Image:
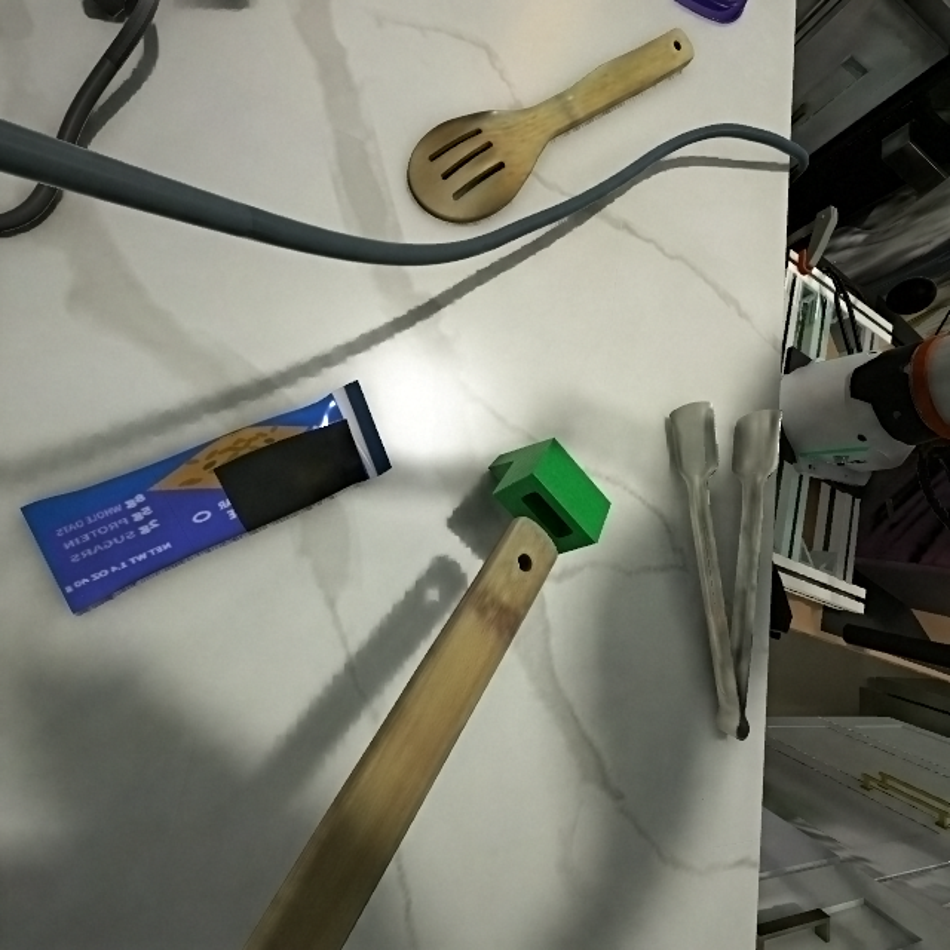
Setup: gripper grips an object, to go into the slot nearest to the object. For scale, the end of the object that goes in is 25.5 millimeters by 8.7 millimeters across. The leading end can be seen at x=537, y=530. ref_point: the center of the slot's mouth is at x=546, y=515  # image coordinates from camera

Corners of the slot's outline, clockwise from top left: x=519, y=498, x=535, y=490, x=574, y=533, x=557, y=539
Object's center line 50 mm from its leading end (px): x=480, y=626
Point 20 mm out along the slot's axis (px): x=531, y=546
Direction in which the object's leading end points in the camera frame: [0.51, -0.63, 0.58]

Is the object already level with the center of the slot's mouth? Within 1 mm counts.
No
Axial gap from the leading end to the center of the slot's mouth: 10.8 mm
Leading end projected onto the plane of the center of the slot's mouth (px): x=546, y=514
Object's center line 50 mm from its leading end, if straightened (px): x=490, y=626

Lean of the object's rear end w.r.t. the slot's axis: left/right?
Left

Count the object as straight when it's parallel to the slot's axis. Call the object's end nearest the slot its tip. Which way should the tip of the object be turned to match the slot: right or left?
Left

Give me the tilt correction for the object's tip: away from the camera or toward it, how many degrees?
Away from the camera, 5°

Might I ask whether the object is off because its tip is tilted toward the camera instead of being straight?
Yes

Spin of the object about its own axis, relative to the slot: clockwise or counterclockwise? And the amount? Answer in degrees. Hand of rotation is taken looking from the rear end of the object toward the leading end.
Counterclockwise, 2 degrees
